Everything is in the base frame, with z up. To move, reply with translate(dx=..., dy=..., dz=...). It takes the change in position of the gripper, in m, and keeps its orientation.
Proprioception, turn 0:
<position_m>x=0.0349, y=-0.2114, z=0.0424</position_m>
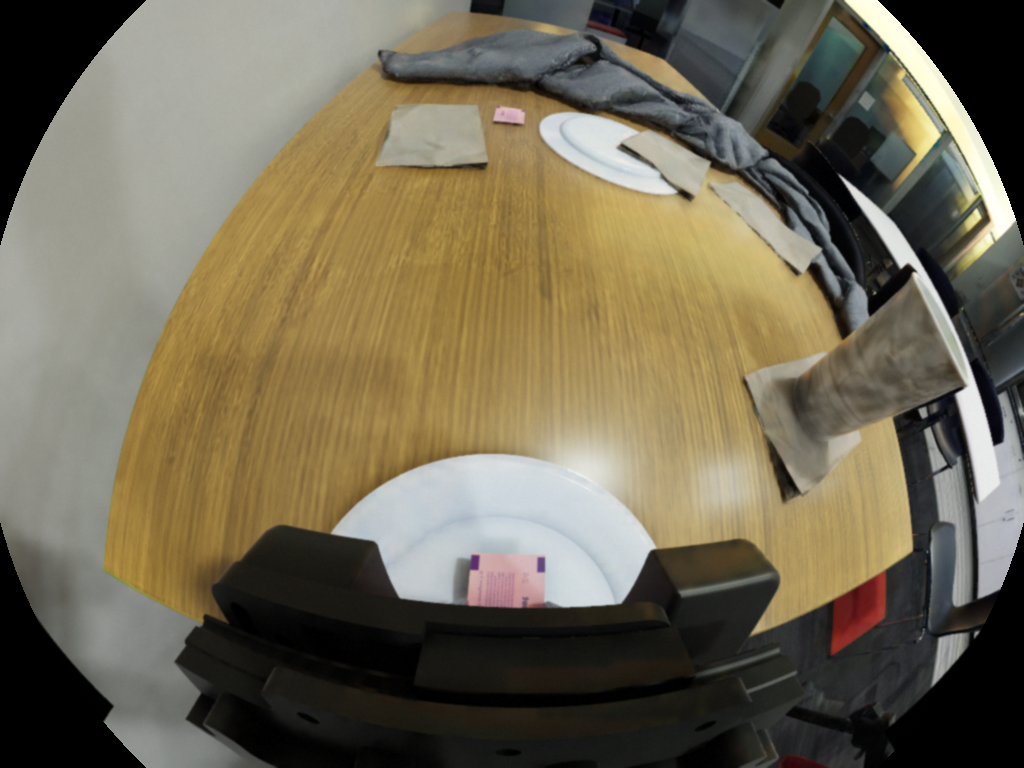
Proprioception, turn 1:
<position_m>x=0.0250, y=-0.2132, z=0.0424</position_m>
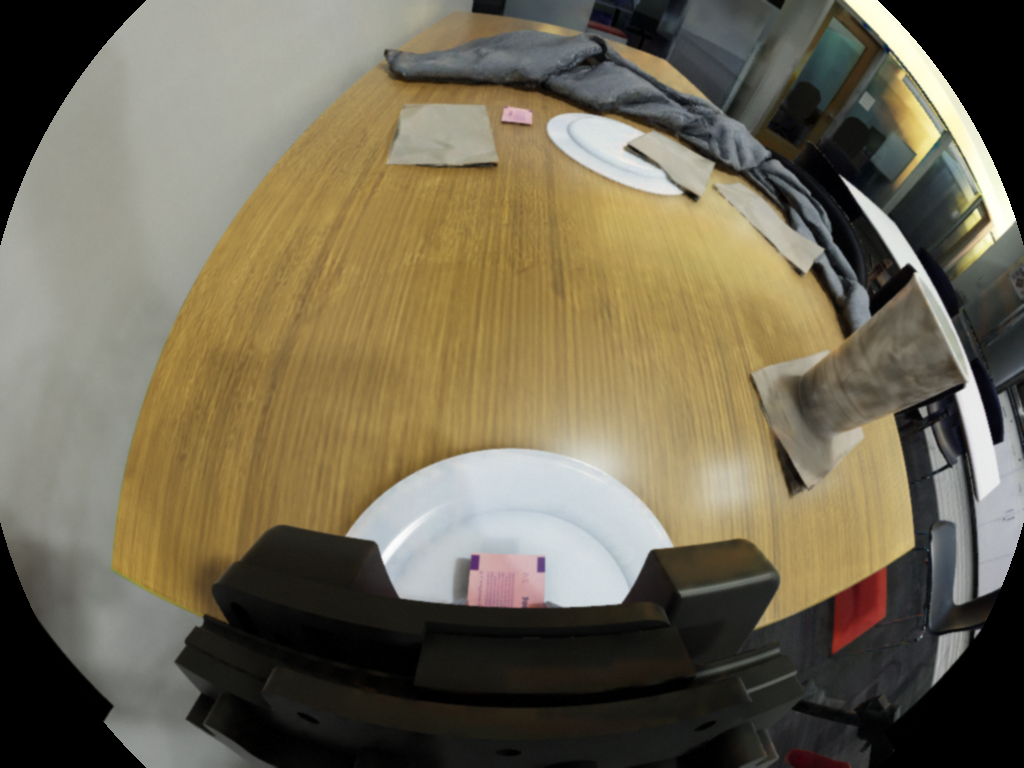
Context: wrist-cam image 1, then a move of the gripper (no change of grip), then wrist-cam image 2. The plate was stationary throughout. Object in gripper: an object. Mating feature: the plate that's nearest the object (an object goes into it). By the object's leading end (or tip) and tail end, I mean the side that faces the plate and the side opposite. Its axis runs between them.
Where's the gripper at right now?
x=0.0250, y=-0.2132, z=0.0424
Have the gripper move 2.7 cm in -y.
translate(dx=0.0000, dy=-0.0270, dz=0.0000)
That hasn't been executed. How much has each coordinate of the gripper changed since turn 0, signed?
x=-0.0099, y=-0.0018, z=0.0000
